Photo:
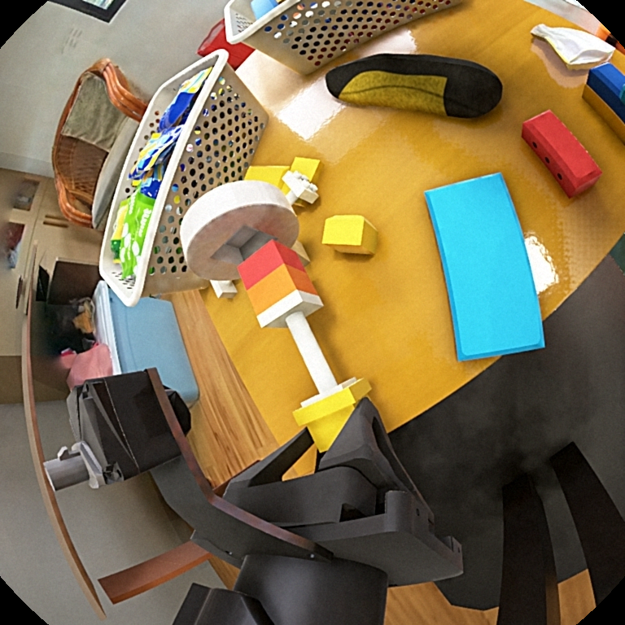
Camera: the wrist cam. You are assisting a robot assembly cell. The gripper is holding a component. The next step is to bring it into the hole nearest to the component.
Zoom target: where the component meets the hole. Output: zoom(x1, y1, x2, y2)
zoom(100, 160, 370, 430)
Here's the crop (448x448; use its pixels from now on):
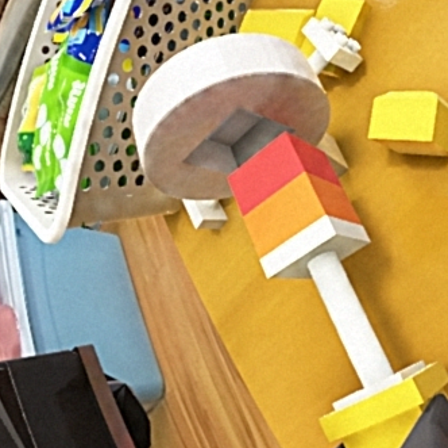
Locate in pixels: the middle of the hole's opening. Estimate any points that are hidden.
(239, 145)
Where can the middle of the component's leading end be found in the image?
(277, 164)
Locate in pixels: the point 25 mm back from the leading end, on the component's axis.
(300, 213)
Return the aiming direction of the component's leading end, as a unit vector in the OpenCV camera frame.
[-0.43, -0.87, 0.26]
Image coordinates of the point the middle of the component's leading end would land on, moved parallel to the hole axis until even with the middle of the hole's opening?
(266, 137)
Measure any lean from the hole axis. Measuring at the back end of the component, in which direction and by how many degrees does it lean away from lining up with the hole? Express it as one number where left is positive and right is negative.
-2°
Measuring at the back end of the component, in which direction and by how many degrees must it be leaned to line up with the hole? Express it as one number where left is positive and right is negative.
+2°
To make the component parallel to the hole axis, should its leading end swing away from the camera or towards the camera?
away
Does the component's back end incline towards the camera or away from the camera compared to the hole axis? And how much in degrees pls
2° away
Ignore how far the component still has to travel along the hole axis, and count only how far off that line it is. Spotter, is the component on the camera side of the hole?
No
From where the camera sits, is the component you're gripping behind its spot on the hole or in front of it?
Behind
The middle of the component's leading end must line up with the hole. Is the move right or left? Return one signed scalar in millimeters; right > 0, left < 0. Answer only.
-12.1
